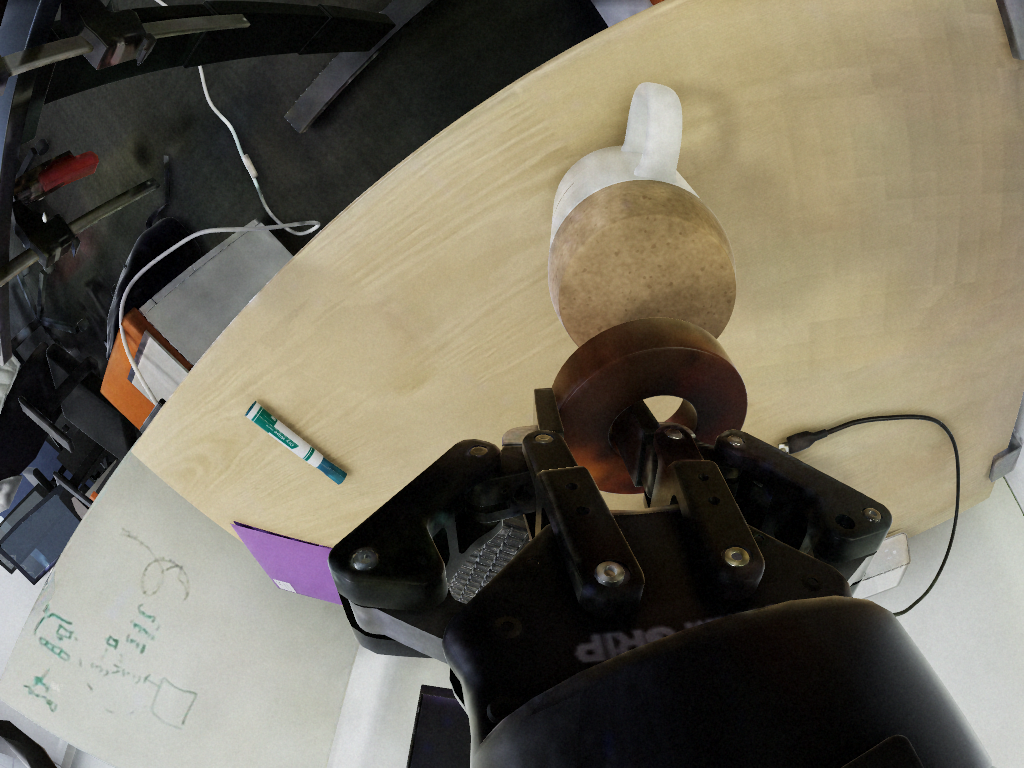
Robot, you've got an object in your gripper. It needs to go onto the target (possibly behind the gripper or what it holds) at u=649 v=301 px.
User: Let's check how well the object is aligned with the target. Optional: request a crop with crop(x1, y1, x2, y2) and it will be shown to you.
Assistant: crop(470, 180, 910, 620)
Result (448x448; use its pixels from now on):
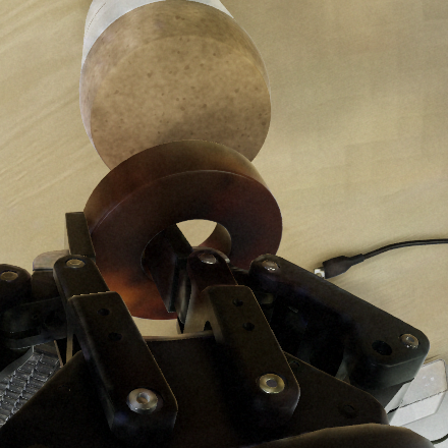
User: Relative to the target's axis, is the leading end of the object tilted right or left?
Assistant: left
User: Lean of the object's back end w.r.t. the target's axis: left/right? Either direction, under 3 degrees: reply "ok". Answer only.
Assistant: right
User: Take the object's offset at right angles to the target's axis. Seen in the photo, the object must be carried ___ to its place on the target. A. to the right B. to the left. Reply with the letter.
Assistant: A
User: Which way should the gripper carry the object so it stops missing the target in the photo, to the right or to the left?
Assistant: It should carry it to the right.
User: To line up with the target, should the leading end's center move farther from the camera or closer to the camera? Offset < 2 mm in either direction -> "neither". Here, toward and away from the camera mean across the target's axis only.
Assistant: closer
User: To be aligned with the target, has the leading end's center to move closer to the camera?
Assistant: yes
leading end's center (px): (175, 222)
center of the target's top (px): (182, 123)
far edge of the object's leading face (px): (187, 282)
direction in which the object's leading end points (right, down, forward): [-0.01, -0.63, 0.78]
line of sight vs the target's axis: 31 degrees
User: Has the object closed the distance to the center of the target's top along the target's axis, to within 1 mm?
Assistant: no
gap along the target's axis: 28 mm
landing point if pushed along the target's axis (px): (169, 179)
